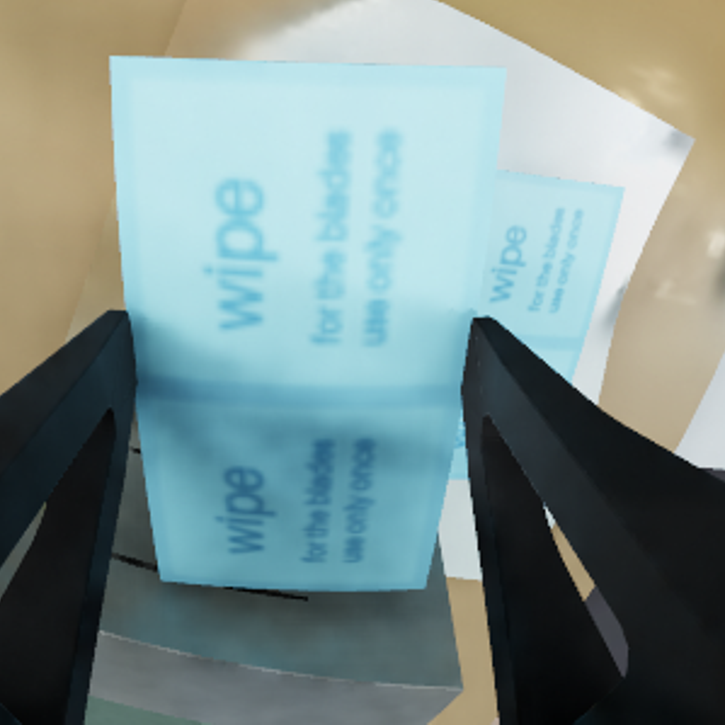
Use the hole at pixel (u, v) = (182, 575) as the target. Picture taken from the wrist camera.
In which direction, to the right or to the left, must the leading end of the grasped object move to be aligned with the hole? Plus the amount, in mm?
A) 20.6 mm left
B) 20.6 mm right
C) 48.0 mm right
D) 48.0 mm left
A
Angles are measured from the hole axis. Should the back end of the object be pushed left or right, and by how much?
Right, 15°
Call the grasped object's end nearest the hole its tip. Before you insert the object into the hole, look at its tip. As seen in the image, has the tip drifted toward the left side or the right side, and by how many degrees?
The right side, 15 degrees
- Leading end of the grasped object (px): (292, 589)
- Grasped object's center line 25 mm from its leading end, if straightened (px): (334, 516)
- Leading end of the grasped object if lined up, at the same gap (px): (190, 555)
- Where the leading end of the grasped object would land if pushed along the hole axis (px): (281, 607)
